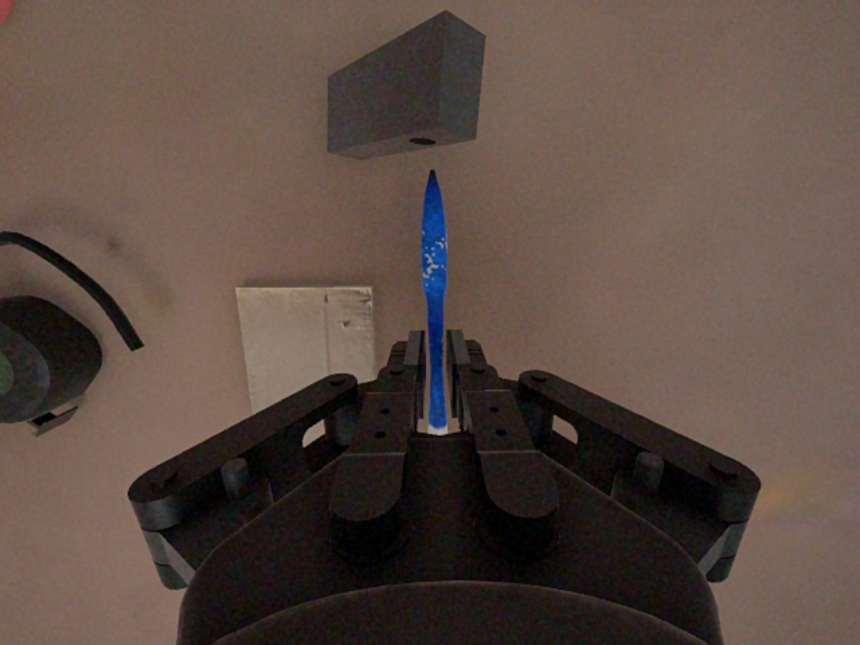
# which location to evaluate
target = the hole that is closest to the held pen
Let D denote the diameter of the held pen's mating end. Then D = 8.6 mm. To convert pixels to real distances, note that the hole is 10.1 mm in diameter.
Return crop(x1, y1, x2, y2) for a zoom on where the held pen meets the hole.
crop(360, 110, 530, 280)
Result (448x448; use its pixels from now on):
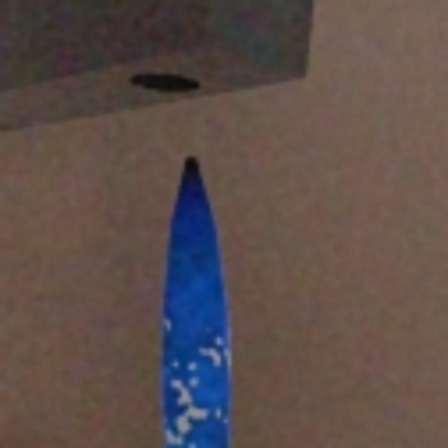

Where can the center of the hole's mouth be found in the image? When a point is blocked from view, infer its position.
[164, 82]

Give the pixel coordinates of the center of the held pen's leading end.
[191, 156]

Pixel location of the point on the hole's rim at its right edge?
[200, 86]

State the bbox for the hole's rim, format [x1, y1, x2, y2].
[129, 73, 200, 91]

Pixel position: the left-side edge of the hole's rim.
[128, 79]

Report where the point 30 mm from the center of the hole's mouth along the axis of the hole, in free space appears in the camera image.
[150, 302]

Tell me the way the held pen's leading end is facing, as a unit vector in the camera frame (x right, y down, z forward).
[-0.02, -0.97, -0.25]

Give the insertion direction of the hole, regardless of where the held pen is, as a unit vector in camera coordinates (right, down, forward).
[0.07, -0.97, -0.24]

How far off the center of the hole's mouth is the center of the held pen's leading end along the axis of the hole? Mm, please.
8 mm

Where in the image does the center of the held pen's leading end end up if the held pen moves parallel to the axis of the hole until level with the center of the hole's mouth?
[195, 94]

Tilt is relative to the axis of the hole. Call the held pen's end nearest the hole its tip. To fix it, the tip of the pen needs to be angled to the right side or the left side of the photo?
It needs to be angled to the right side.

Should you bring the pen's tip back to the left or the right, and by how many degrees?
The right, 5°
